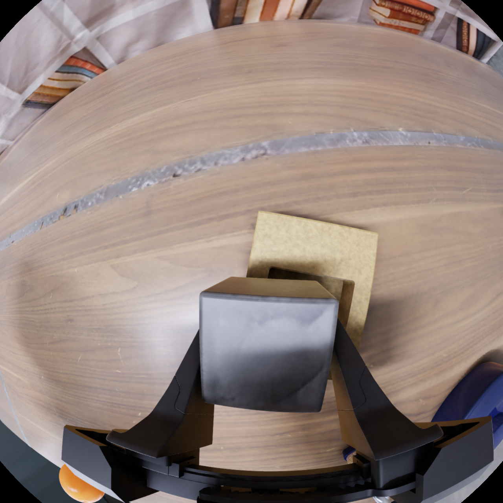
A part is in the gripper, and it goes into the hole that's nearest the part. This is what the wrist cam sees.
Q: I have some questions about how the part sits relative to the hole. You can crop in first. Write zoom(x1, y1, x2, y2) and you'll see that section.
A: zoom(100, 210, 360, 470)
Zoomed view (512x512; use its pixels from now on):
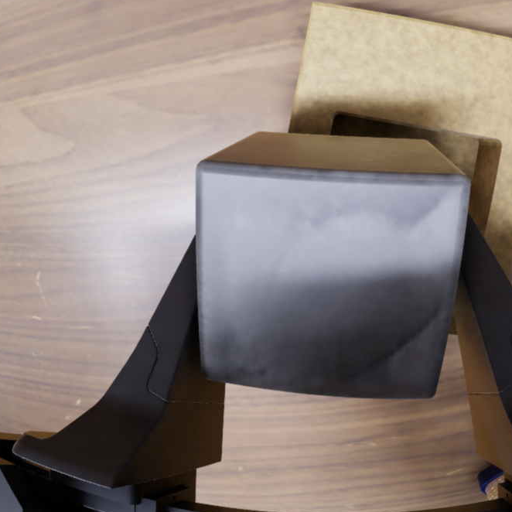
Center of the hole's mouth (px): (403, 213)
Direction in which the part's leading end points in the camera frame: [0.13, -0.01, 0.99]
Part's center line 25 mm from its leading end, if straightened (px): (335, 238)
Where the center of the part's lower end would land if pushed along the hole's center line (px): (337, 217)

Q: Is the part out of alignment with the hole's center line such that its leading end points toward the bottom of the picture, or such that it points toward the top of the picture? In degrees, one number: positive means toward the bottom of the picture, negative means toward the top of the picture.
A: -6.7

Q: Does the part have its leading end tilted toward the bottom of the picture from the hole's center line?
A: No

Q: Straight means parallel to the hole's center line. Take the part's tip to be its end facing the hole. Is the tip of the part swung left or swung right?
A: It's swung right.

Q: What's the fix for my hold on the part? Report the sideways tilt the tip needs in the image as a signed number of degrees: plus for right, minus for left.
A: -1.7°

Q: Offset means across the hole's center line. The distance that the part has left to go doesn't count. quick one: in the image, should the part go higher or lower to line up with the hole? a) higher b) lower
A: a

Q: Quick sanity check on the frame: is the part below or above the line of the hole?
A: Below

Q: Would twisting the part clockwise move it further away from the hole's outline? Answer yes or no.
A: No

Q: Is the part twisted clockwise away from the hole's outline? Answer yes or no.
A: No

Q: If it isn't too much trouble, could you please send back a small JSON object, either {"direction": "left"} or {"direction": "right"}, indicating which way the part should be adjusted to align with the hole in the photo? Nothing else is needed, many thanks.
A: {"direction": "right"}
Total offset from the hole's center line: 21.4 mm
